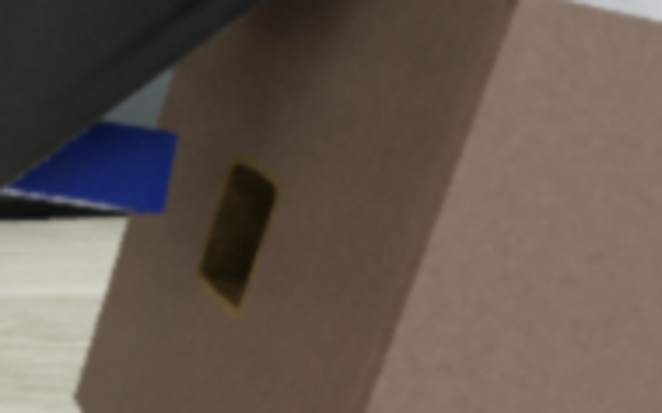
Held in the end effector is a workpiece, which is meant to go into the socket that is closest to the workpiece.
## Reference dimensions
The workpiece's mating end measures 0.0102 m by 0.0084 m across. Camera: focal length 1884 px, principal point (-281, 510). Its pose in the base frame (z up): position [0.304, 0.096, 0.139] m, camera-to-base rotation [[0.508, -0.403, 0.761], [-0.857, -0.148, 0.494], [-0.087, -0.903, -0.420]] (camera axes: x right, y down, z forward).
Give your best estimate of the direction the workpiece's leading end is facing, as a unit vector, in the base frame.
[0.45, -0.86, -0.23]

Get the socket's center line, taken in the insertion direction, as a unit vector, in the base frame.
[0.50, -0.81, -0.29]

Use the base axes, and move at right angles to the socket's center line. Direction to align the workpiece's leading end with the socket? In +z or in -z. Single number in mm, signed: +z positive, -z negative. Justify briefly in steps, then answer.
Move down in the image ≈ 3.9 mm, along [-0.33, 0.13, -0.93]
Move away from the camera ≈ -5.3 mm, along [0.80, 0.57, -0.20]
z: 3.9 × -0.93 + -5.3 × -0.2 = -2.6 mm
=> -2.6

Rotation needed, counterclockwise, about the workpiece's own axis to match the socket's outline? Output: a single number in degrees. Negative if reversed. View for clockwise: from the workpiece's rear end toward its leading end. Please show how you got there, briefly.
Across its leading end, its midline runs from (154, 214) to (169, 135)
Matched to the socket, that would run from (152, 213) to (171, 135)
So it's rolled about 15° counterclockwise
=> -15

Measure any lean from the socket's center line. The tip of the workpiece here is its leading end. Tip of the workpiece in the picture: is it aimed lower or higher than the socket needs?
higher

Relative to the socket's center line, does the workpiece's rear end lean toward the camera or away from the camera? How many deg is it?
Away, 5°

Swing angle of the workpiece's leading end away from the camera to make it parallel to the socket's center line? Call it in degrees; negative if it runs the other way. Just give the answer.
5

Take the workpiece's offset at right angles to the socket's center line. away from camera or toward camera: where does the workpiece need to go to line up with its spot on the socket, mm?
toward camera, 5.3 mm

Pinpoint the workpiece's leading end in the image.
(161, 174)

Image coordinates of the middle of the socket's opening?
(236, 232)

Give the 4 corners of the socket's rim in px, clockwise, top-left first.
(236, 154), (278, 188), (236, 314), (198, 272)

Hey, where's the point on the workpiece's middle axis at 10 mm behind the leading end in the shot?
(60, 159)

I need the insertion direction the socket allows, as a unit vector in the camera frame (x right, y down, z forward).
[0.98, 0.18, 0.10]

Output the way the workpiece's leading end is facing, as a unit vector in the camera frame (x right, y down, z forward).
[0.99, 0.15, 0.01]

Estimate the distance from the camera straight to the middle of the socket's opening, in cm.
18.8 cm

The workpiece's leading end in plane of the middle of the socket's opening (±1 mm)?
No

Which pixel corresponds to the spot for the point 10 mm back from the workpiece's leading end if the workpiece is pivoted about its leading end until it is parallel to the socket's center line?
(62, 154)

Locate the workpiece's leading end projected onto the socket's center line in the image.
(167, 218)

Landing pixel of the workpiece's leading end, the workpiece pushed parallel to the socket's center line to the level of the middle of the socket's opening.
(229, 189)

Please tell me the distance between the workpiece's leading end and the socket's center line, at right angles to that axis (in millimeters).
6.6 mm
